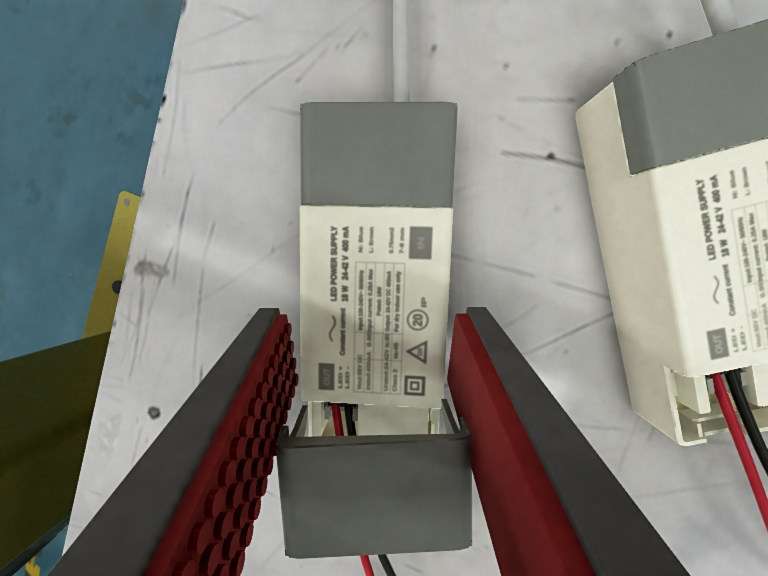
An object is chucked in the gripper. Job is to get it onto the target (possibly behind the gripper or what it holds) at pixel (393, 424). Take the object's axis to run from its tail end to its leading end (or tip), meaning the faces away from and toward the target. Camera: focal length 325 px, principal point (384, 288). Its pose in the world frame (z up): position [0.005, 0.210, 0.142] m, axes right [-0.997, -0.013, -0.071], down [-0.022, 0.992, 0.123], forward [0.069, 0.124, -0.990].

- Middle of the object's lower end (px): (376, 442)
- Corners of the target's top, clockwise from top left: (357, 400), (429, 404), (428, 447), (357, 443)
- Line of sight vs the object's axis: 33 degrees
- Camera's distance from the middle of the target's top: 9.9 cm
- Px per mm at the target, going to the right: 3.6
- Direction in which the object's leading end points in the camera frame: [-0.02, -0.13, 0.99]
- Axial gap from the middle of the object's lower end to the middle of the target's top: 10 mm
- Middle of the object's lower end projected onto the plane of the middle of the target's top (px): (379, 421)
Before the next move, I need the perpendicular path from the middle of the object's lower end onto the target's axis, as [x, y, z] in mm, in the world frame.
[-3.7, 0.6, 0.0]
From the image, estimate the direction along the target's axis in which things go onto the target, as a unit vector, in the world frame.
[0.00, 0.00, -1.00]
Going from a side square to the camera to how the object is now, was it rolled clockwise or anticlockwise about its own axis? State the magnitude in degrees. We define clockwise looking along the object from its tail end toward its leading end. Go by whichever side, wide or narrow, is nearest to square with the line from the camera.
Anticlockwise, 3 degrees
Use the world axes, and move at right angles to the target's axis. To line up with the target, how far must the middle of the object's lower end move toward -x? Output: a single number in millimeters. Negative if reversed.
4
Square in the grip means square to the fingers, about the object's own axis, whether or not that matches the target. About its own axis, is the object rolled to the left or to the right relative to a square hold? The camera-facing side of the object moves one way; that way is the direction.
Left
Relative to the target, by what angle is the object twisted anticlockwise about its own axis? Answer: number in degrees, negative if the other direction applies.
3
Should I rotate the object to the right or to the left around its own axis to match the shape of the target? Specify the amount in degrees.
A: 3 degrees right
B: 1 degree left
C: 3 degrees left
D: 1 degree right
A
